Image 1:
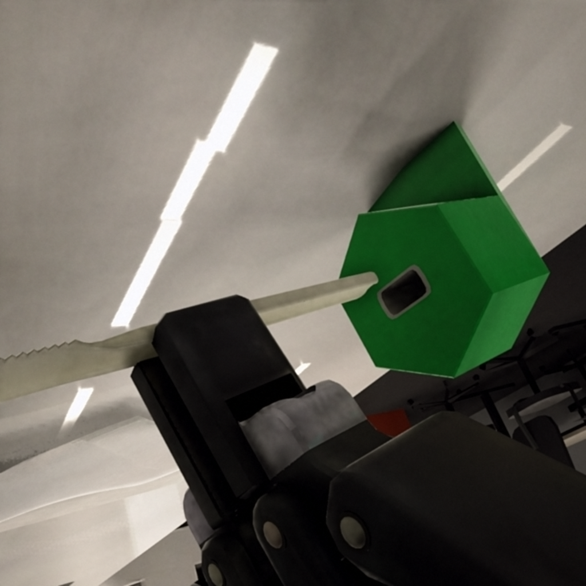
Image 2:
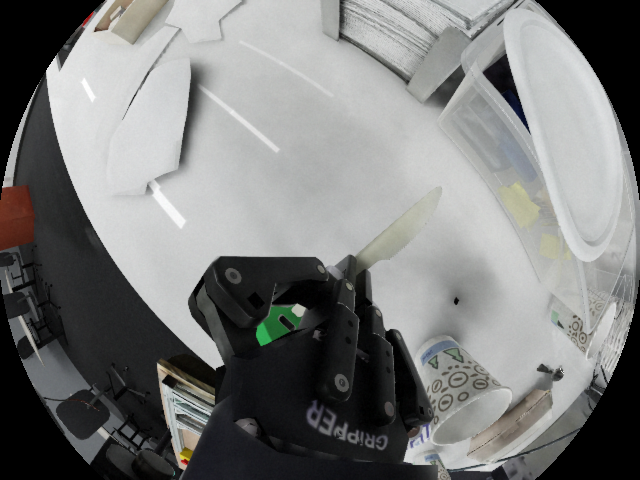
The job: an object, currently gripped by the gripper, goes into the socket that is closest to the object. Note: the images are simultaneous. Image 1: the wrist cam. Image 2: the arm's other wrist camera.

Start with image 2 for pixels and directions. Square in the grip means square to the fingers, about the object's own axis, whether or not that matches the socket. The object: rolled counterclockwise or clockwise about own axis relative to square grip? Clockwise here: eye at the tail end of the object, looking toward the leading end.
clockwise
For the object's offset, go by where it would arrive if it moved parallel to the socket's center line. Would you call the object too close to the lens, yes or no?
No
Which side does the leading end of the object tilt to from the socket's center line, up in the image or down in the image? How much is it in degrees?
1° up
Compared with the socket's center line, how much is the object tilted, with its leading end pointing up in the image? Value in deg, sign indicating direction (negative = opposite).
1
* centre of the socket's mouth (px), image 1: (402, 292)
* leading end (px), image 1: (368, 284)
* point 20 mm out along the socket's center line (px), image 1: (358, 306)
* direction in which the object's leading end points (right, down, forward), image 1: [0.71, -0.18, 0.68]
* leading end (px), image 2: (295, 313)
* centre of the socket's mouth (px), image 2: (287, 323)
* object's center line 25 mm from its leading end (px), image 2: (314, 298)
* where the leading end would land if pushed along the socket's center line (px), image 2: (288, 318)
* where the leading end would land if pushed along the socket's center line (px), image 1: (389, 278)
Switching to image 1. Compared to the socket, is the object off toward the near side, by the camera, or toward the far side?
Toward the far side, 3.2 mm.
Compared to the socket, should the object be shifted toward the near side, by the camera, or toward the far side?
Toward the near side, 3.2 mm.
